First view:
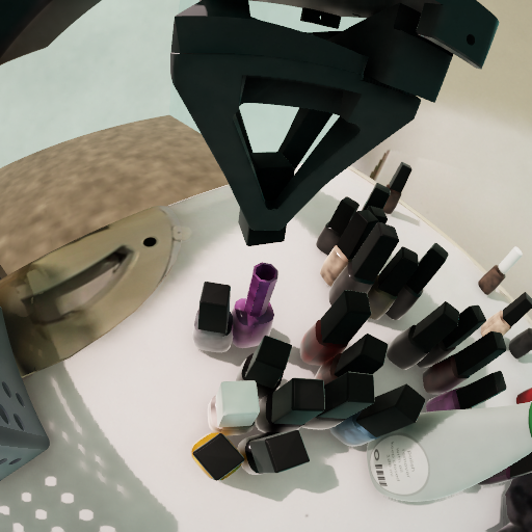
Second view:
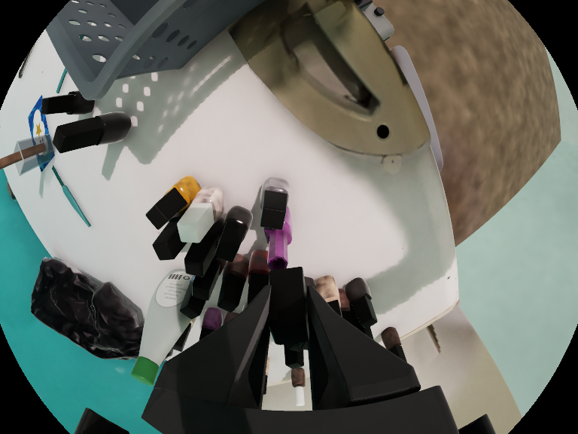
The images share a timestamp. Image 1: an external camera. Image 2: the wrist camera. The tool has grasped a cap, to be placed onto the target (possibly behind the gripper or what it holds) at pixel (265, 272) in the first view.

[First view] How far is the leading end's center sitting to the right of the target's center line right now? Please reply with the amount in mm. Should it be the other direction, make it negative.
-8.3
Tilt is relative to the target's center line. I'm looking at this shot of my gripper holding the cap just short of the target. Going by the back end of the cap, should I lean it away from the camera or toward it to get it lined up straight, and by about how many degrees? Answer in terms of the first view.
Away from the camera, 2°
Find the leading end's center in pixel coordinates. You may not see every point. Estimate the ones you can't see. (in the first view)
[260, 230]
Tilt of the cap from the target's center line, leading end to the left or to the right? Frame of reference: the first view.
right
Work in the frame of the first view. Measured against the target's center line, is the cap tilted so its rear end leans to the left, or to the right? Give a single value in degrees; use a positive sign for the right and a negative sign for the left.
-4
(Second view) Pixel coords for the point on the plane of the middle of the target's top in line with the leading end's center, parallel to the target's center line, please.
[287, 256]
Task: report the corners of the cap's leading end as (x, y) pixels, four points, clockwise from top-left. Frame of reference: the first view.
[237, 220], [272, 216], [285, 241], [246, 246]
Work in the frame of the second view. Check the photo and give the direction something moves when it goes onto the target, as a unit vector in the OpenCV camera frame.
[-0.03, -0.44, 0.90]
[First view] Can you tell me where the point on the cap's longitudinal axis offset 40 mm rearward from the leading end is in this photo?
[270, 159]
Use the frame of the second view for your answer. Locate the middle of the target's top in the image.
[277, 264]
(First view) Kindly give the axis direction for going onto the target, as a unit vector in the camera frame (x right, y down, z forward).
[-0.19, 0.65, 0.73]
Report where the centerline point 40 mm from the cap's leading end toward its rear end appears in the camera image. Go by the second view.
[289, 335]
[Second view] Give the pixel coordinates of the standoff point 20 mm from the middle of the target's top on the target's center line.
[276, 283]
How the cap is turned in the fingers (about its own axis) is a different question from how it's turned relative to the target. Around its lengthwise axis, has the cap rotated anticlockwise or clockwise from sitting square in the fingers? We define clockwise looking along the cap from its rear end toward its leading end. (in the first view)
anticlockwise
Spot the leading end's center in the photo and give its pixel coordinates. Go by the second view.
[288, 281]
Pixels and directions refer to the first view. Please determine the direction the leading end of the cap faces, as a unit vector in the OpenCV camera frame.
[-0.11, 0.64, 0.76]
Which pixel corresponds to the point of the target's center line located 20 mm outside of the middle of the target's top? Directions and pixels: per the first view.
[273, 247]
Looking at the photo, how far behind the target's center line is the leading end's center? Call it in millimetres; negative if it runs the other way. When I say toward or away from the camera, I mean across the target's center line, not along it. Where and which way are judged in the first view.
4.6
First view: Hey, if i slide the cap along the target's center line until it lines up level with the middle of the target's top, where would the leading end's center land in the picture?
[253, 262]
